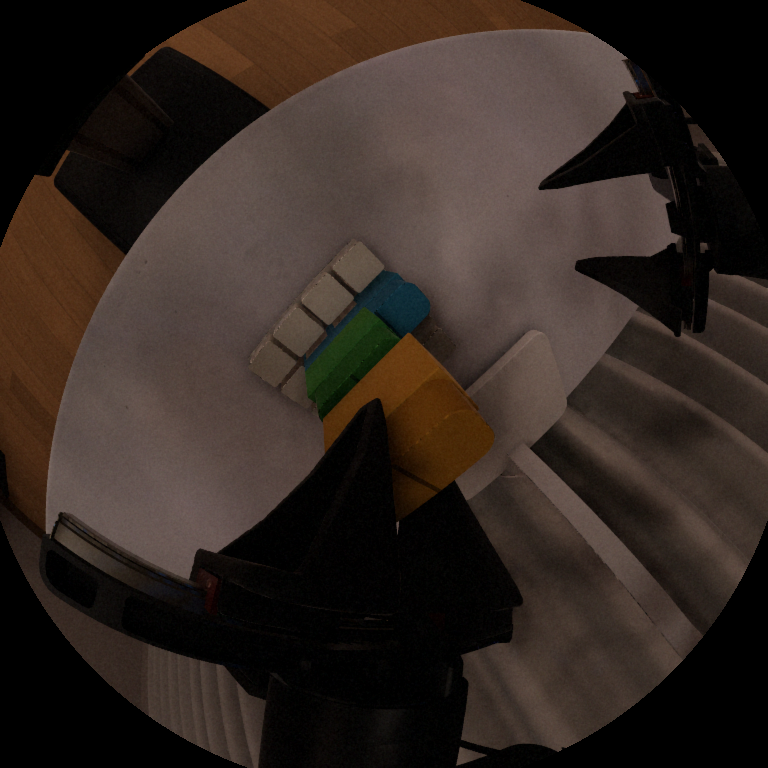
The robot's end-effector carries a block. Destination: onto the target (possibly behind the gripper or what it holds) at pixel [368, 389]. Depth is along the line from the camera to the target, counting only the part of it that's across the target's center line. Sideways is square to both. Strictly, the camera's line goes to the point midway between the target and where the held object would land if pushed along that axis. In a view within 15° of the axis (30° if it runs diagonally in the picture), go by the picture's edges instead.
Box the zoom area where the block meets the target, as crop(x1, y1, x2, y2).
crop(270, 280, 500, 510)
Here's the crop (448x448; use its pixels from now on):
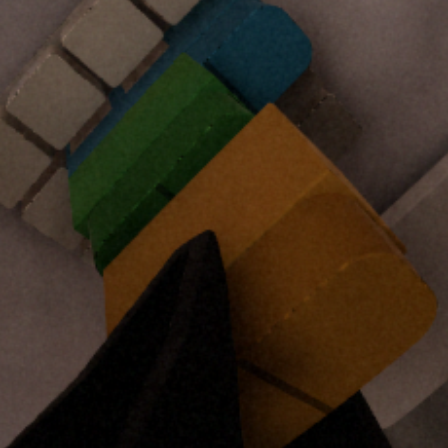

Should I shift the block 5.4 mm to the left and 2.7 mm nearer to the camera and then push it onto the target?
Not yet. Swing the block's back end 6 deg to the right, pivoting on its leading end. Then make that move, and push it straight on.

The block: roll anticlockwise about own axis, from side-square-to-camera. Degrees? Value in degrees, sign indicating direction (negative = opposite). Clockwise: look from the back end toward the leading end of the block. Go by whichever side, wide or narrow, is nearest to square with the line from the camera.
26
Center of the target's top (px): (192, 213)
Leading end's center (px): (221, 222)
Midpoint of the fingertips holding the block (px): (255, 269)
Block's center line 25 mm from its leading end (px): (244, 280)
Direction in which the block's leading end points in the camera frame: [-0.20, -0.48, 0.85]
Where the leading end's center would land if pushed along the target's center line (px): (214, 210)
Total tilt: 6 deg
